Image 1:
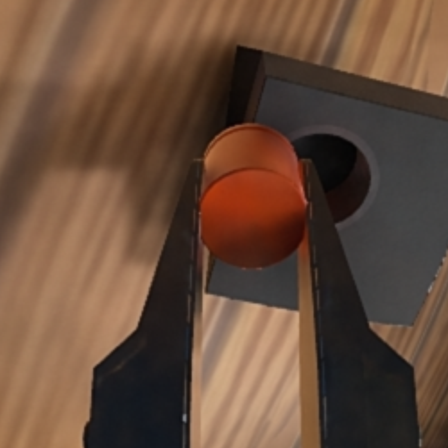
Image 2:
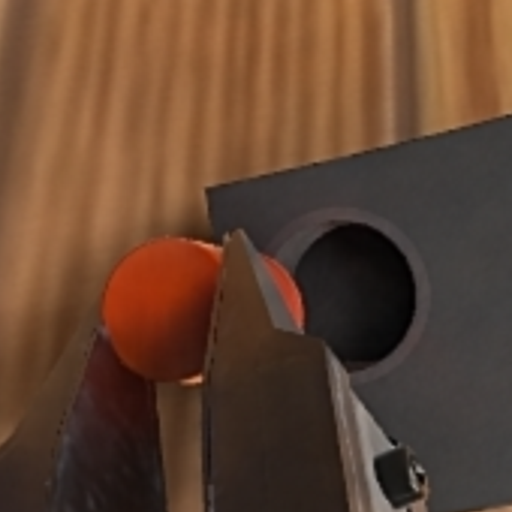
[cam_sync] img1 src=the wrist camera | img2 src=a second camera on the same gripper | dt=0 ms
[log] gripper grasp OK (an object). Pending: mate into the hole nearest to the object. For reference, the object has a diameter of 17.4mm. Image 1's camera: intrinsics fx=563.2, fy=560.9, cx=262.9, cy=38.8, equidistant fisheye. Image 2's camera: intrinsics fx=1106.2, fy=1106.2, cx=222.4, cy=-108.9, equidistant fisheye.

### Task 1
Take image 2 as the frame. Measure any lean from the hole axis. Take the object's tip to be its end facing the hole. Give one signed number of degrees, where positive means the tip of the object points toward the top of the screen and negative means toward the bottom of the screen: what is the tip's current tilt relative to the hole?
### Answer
-5

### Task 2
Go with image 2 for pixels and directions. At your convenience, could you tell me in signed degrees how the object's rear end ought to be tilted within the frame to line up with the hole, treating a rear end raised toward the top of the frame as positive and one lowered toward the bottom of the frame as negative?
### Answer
-5°

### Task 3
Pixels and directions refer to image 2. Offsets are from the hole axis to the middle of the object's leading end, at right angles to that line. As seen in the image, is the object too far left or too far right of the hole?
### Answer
Too far left

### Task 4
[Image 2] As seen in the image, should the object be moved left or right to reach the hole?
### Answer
Right

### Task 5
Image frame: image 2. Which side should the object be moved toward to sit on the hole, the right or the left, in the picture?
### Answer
right

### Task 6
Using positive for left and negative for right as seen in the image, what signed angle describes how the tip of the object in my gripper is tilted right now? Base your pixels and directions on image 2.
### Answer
-2°

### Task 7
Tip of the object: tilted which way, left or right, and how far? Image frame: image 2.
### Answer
2° to the right

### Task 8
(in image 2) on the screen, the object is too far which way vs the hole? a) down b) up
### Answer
a

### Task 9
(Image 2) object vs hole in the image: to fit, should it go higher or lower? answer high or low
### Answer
high

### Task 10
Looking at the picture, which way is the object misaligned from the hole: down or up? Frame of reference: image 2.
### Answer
Down
